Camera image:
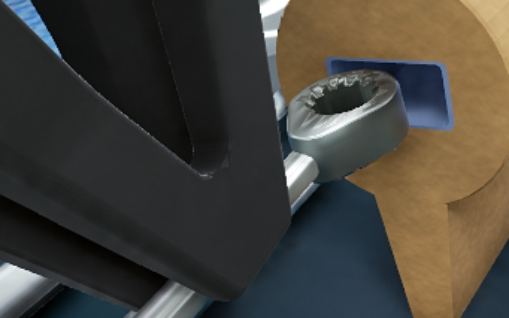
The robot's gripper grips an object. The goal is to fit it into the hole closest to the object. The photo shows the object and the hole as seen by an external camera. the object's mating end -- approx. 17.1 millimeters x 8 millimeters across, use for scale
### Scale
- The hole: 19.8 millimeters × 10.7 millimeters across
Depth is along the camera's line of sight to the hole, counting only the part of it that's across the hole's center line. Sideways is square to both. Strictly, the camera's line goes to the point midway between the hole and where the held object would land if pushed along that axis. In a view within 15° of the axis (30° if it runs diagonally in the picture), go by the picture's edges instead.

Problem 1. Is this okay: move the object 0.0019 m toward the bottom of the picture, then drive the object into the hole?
Not yet. Tilt the object's tail end 3 degrees toward the top of the picture and 2 degrees toward the viewer, pivoting on its leading end. Then make that move, and slide it straight in.
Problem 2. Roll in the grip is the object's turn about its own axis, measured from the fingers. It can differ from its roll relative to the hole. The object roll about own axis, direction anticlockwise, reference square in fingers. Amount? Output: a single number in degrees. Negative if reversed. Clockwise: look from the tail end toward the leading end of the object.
-8
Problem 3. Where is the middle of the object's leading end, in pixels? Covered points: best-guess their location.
(374, 90)
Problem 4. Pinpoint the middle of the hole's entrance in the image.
(389, 93)
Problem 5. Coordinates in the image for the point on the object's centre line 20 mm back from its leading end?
(310, 161)
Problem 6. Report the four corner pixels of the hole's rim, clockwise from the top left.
(329, 59), (440, 65), (450, 128), (342, 119)
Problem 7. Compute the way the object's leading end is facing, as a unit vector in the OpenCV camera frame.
[0.40, -0.59, 0.70]
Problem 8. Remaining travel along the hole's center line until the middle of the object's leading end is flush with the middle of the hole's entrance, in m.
0.0012 m
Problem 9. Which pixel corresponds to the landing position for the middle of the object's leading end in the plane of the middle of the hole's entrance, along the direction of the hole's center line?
(378, 87)
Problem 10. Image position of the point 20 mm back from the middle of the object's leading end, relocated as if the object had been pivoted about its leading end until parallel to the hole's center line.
(307, 152)
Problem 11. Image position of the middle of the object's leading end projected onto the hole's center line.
(385, 96)
